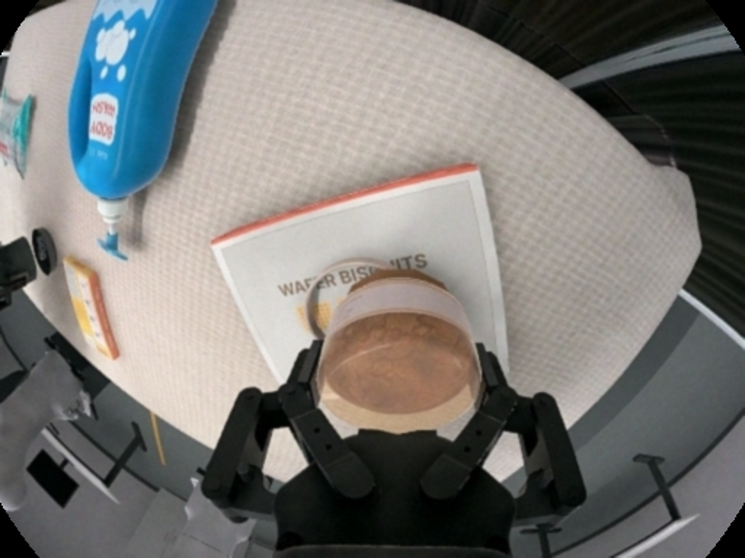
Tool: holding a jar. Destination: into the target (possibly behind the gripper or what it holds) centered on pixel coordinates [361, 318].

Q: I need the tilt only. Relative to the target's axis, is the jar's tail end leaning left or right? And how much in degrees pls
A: 4° right
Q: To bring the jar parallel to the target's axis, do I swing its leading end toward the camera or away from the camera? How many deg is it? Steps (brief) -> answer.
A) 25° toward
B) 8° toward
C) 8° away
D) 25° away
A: If it were straight, the jar would be seen about 32° from end-on
It's seen about 40° from end-on
Its tail end leans 40 - 32 = 8° away from the camera, so its leading end points toward the camera
=> C
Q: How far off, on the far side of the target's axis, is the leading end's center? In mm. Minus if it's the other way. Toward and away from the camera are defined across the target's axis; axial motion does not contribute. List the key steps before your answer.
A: Leading end at [398, 319], target at [361, 318]
Gap along the axis ≈ 8.9 mm
Pushed straight in, it lands at [399, 312]
Its miss has a component of 13.2 px toward the camera
Scale that way ≈ 1.26 px/mm
Offset = 13.2 / 1.26 = 10.5 mm
=> -10.5
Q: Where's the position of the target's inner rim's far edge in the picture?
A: [354, 360]
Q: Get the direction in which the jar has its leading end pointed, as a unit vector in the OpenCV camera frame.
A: [0.06, -0.53, 0.84]
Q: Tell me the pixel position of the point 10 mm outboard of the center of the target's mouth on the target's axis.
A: [358, 326]
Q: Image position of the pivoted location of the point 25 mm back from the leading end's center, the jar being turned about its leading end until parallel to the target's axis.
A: [396, 341]
